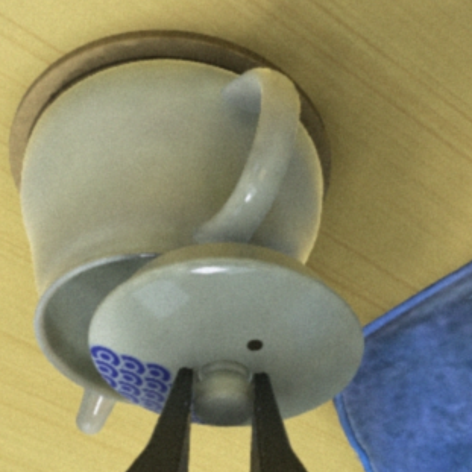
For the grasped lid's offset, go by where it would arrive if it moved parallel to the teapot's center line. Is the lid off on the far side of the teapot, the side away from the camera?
No

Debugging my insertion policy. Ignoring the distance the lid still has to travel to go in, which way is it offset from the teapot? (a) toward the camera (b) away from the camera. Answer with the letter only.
a

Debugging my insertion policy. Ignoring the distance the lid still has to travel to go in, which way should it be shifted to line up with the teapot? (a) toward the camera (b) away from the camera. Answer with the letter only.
b

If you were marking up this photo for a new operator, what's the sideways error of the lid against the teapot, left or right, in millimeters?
Right, 16.1 mm

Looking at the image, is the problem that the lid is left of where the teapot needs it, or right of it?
It's right of it.
